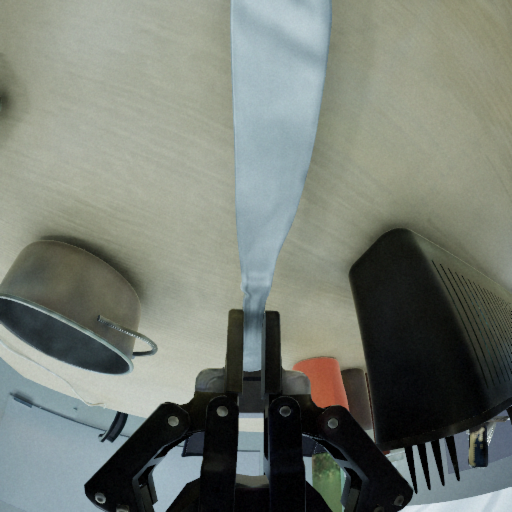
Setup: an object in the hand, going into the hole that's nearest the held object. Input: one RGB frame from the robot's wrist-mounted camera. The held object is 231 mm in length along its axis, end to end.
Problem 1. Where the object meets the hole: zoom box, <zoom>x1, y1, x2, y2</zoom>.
<zoom>190, 320, 290, 420</zoom>
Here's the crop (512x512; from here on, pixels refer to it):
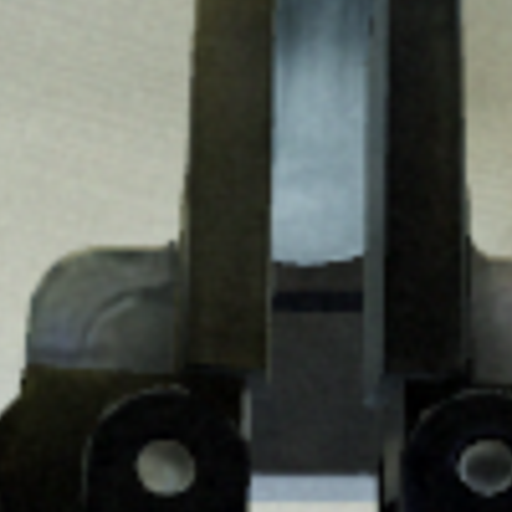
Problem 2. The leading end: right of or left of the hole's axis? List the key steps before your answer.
Leading end at x=304, y=256, hole at x=328, y=301
Gap along the axis ≈ 22.1 mm
Pushed straight in, it lands at x=296, y=296
Its miss has a component of 32.9 px left
Scale that way ≈ 6.31 px/mm
Offset = 32.9 / 6.31 = 5.2 mm
Final answer: left
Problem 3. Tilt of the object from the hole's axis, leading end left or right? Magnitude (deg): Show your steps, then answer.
Leading end at x=304, y=256
50 mm back along its center line: x=315, y=125
If it were straight, that would be at x=330, y=126
The difference has a component of 14.2 px left
At about 8.99 px/mm, that's 14.2 / 8.99 = 1.6 mm
Its rear end leans asin(1.6 / 50) = 2° that way, so its leading end points right
Final answer: right, 2 degrees
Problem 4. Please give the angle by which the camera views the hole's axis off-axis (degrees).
16 degrees
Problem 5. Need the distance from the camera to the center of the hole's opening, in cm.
21.9 cm
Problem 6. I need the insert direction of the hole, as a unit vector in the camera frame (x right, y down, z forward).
[-0.08, 0.67, 0.74]
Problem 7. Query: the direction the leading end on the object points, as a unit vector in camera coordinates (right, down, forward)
[-0.05, 0.67, 0.74]
